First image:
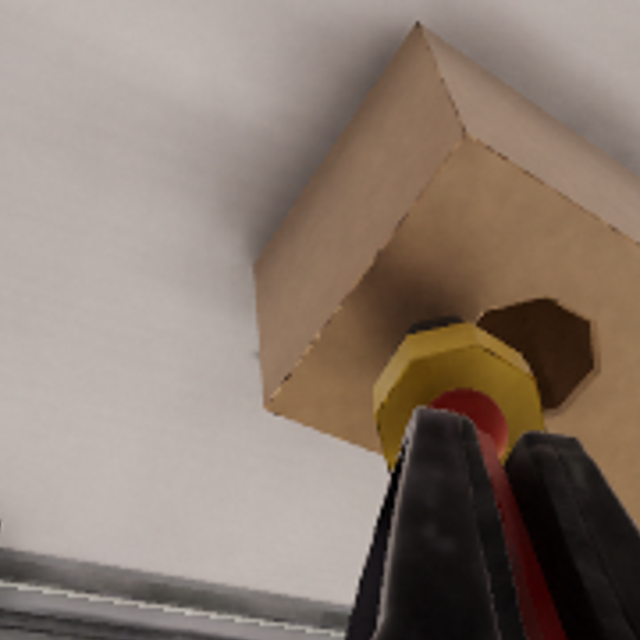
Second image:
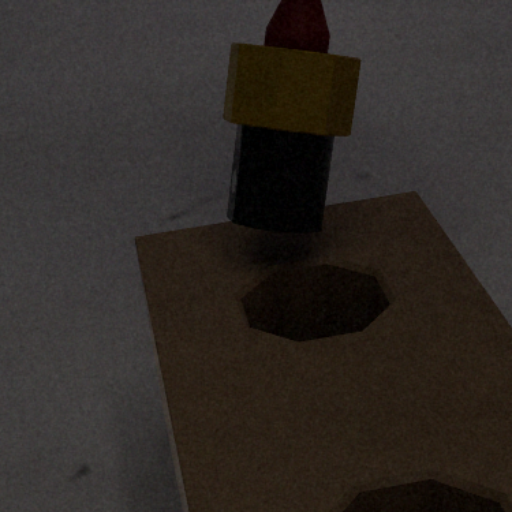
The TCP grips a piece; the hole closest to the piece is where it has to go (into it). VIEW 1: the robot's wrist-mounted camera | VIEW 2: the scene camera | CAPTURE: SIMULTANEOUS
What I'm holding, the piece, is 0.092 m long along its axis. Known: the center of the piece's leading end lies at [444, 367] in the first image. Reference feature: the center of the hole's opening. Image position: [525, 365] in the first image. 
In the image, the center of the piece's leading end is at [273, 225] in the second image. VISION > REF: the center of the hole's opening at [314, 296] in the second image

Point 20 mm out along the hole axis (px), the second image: [306, 189]
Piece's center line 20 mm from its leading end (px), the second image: [288, 110]
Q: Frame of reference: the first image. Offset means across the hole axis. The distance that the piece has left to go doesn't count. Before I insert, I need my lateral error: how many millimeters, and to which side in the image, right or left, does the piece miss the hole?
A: 12 mm, left
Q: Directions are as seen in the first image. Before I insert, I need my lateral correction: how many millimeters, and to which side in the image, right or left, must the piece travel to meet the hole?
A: 12 mm, right
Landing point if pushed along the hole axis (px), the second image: [276, 257]
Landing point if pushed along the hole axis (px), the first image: [437, 343]
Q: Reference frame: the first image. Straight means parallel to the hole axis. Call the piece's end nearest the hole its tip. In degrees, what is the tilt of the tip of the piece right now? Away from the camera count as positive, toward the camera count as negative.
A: +22.7°
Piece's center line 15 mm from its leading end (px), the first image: [452, 395]
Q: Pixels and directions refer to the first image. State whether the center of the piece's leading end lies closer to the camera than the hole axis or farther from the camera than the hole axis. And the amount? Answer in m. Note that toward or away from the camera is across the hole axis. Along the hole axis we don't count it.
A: 0.010 m closer
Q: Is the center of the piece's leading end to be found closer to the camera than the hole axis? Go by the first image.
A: Yes
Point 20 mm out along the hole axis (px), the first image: [555, 442]
